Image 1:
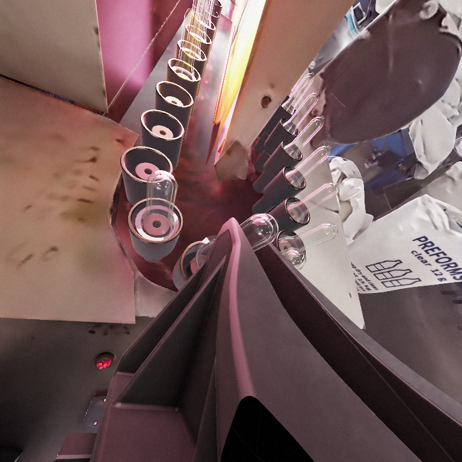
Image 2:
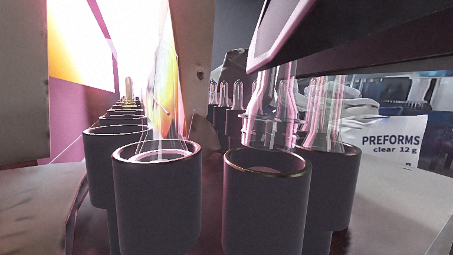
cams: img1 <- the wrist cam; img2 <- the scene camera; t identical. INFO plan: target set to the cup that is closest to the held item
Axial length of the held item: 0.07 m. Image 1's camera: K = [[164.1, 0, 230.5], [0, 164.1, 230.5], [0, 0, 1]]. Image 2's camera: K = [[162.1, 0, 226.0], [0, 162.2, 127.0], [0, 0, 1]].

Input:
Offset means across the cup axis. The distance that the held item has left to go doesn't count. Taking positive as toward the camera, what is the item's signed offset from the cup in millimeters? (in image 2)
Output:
-3 mm
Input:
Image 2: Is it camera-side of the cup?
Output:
No.
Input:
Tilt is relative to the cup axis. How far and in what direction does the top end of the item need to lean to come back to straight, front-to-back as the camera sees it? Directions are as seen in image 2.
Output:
4.8° toward the camera
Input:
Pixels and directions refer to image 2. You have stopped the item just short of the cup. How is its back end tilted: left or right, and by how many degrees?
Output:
Right, 2.4°
